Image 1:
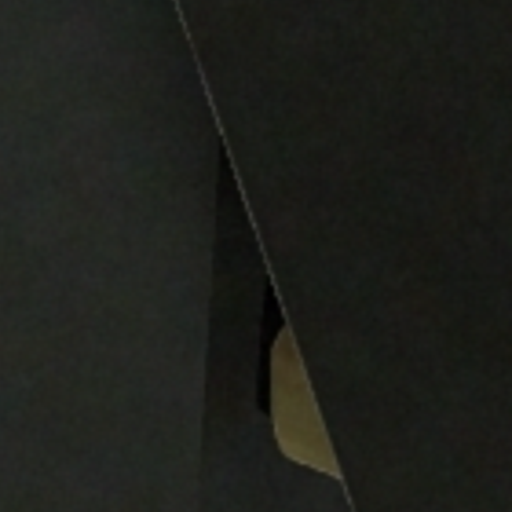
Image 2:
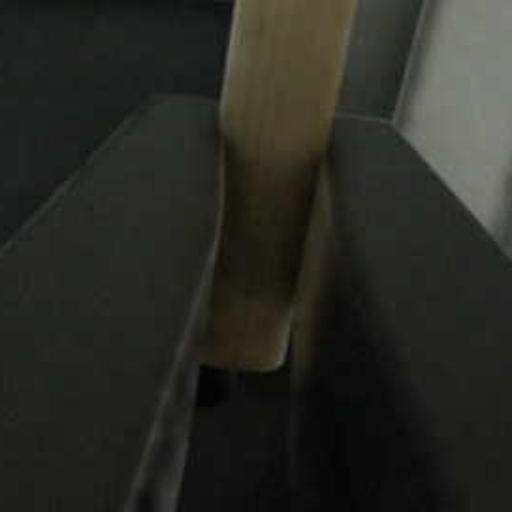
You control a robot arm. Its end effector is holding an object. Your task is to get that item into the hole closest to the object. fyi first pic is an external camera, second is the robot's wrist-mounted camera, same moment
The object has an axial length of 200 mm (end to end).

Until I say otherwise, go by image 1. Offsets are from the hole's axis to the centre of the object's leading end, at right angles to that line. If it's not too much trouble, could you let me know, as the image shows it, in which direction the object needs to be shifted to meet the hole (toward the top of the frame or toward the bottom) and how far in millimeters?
Toward the top of the frame, 2.3 mm
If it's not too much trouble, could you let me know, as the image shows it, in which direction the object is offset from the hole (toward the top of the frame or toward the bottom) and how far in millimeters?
Toward the bottom of the frame, 2.3 mm
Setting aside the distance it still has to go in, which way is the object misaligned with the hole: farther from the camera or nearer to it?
Nearer
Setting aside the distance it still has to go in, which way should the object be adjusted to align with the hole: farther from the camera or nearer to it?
Farther
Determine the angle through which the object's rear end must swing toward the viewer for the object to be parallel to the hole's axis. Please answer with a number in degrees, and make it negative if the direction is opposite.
-7
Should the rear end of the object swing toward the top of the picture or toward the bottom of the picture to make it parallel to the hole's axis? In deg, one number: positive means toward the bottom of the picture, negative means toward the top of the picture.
+3
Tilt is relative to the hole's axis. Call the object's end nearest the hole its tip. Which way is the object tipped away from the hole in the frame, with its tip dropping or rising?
dropping
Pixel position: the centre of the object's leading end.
(310, 364)
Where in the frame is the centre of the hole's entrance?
(318, 300)
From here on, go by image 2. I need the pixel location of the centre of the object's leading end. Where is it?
(236, 336)
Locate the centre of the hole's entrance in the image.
(169, 356)
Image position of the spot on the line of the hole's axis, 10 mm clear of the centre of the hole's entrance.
(172, 234)
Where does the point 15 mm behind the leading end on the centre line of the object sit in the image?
(265, 168)
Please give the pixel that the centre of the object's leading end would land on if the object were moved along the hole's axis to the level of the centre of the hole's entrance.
(235, 362)
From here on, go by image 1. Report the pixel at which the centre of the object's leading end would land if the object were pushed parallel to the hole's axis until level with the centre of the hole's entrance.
(259, 342)
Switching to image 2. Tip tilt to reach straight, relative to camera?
7° toward the camera.
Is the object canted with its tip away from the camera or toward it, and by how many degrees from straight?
Tip away from the camera, 7°
